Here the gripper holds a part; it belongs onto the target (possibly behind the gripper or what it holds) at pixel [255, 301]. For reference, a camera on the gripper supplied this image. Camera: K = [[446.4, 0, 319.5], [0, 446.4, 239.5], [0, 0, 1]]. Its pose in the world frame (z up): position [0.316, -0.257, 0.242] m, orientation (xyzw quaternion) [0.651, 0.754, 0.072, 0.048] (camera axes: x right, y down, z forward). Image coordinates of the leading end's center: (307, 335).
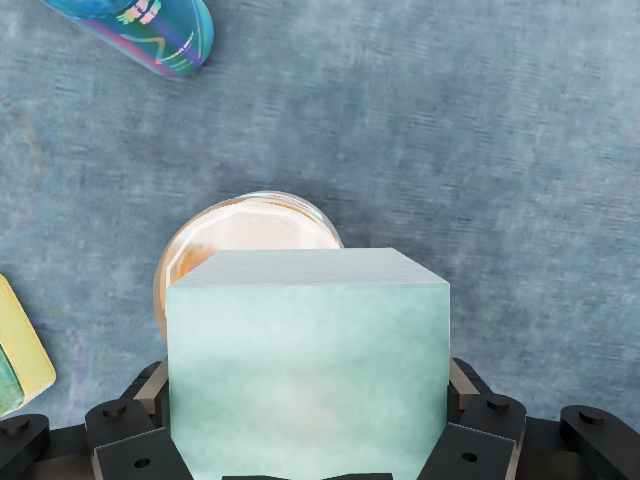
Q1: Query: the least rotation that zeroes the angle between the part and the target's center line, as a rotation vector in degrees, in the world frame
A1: [0, 5, 0]
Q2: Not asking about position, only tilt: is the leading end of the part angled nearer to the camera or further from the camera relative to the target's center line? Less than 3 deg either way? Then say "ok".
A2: further
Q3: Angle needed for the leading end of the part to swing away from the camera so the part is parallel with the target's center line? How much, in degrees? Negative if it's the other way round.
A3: -5
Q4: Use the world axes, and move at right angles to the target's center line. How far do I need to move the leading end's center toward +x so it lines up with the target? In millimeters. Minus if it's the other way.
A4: -10
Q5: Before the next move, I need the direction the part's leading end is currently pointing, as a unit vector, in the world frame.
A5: [0.08, 0.00, -1.00]
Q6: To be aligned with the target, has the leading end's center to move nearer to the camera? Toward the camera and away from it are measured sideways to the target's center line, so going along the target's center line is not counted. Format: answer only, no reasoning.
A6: yes
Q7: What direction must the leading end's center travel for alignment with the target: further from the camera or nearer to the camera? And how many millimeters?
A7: nearer, 9 mm
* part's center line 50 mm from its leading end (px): (307, 386)
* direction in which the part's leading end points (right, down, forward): [-0.03, -0.09, 1.00]
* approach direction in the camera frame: [-0.02, -0.17, 0.99]
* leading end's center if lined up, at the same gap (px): (254, 304)
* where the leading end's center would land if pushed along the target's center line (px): (307, 332)
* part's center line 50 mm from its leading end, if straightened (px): (305, 399)
